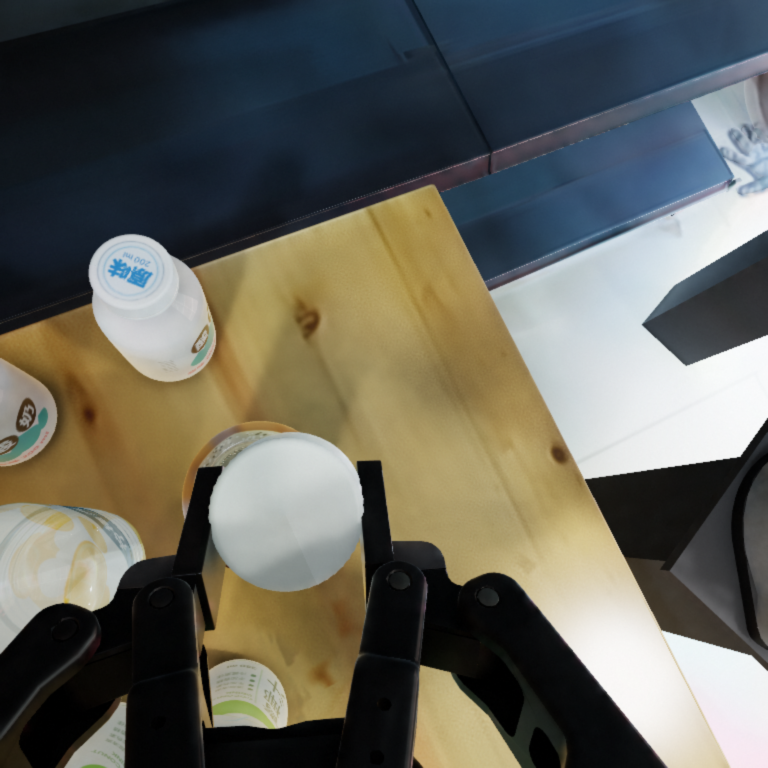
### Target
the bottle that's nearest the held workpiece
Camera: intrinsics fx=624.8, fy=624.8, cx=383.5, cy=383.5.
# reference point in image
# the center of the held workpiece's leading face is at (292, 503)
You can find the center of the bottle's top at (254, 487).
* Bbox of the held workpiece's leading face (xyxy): [219, 432, 363, 575]
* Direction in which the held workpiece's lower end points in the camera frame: [-0.05, 0.01, 1.00]
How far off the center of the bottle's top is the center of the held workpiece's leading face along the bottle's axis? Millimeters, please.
Unclear when looking along the axis: roughly 36 to 58 mm. A look from the side would settle it.
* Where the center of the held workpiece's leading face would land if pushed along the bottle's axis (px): (289, 507)
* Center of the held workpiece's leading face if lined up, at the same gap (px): (249, 479)
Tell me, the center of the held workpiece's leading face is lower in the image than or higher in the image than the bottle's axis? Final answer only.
Lower
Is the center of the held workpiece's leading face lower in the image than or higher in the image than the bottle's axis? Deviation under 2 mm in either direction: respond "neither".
Lower
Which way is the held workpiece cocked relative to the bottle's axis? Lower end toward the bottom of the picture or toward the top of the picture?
Up
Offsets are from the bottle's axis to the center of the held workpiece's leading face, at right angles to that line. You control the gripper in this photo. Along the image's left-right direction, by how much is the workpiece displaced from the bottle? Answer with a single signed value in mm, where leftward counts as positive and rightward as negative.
-12 mm
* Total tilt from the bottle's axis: 14°
